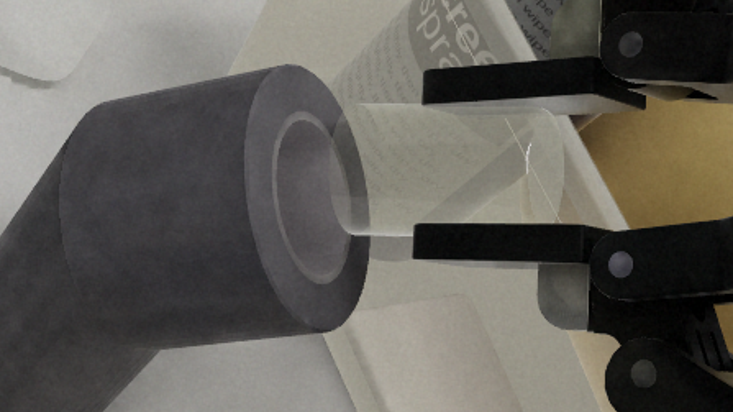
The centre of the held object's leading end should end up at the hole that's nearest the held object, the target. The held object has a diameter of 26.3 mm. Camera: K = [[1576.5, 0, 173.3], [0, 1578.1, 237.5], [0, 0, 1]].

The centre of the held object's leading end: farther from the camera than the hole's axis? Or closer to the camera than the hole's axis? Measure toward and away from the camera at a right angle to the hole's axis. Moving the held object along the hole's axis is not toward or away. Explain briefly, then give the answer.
Leading end at [356, 169], hole at [313, 197]
Gap along the axis ≈ 3.4 mm
Pushed straight in, it lands at [341, 171]
Its miss has a component of 31.5 px farther from the camera
Scale that way ≈ 2.16 px/mm
Offset = 31.5 / 2.16 = 14.6 mm
So: farther
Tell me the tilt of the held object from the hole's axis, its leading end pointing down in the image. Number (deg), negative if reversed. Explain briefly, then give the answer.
Leading end at [356, 169]
30 mm back along its center line: [501, 170]
If it were straight, that would be at [499, 146]
The difference has a component of 24.6 px down in the image
At about 5.25 px/mm, that's 24.6 / 5.25 = 4.7 mm
Its back end leans asin(4.7 / 30) = 9° that way, so its leading end points up in the image
So: -9
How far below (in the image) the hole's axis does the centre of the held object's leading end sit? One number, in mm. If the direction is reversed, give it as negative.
-4.2
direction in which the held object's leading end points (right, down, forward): [-0.86, -0.03, 0.51]
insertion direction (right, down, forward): [-0.85, 0.12, 0.51]
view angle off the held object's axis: 66 degrees
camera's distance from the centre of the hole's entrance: 30.7 cm
